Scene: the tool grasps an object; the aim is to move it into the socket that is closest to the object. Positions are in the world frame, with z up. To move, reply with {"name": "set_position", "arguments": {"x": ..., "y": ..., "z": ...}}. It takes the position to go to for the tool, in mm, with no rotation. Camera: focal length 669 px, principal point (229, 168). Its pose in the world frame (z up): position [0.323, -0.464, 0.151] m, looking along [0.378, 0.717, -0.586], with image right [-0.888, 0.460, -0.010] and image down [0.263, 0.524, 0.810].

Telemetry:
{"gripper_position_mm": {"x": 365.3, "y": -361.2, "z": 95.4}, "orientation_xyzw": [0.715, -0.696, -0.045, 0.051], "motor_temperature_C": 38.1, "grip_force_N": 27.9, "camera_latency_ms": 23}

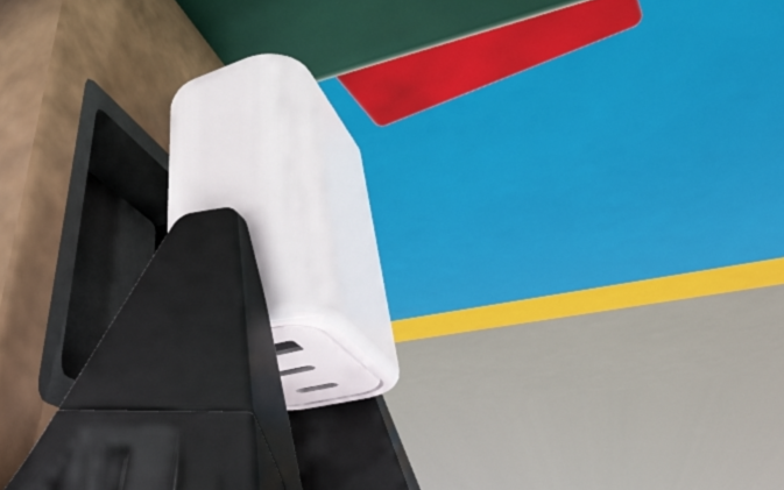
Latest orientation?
[0.715, -0.696, -0.045, 0.051]
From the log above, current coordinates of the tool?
{"x": 365.3, "y": -361.2, "z": 95.4}
